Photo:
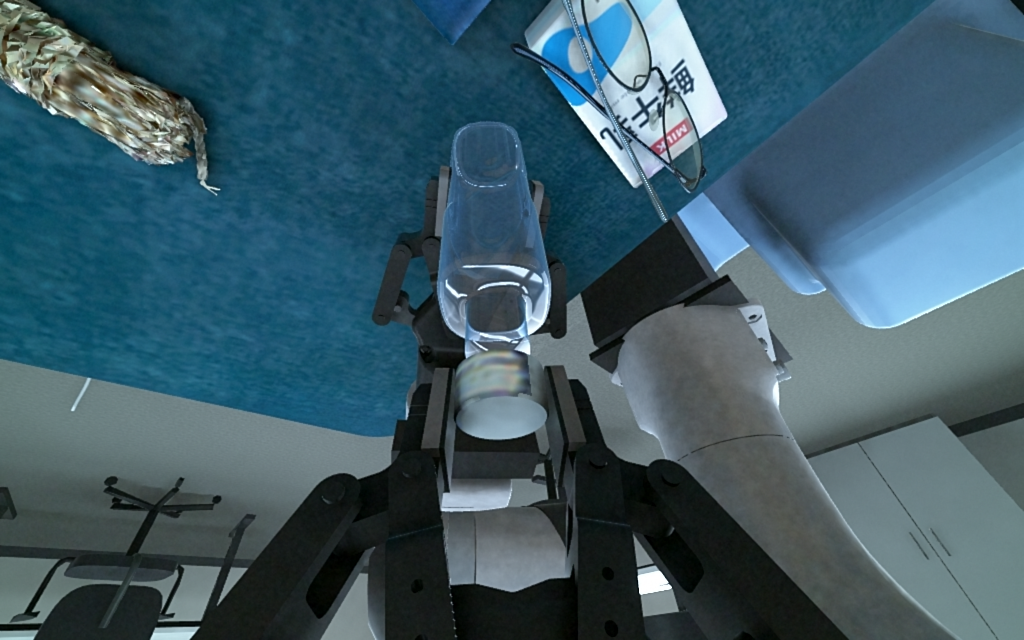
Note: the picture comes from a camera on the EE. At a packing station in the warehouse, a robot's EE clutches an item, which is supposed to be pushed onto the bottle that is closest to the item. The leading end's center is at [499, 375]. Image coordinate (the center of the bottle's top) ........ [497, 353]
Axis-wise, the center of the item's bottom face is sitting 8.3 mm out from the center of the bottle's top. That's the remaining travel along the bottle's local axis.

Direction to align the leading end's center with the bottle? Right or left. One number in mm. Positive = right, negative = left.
-0.3
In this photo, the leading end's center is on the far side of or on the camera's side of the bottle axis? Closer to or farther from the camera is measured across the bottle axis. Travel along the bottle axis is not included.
far side
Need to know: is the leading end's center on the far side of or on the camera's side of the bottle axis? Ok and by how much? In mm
far side, 2.9 mm
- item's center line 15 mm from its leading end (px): [501, 411]
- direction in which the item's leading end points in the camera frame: [-0.07, -0.75, 0.65]
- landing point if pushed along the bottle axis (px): [498, 358]
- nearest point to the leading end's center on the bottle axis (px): [498, 371]
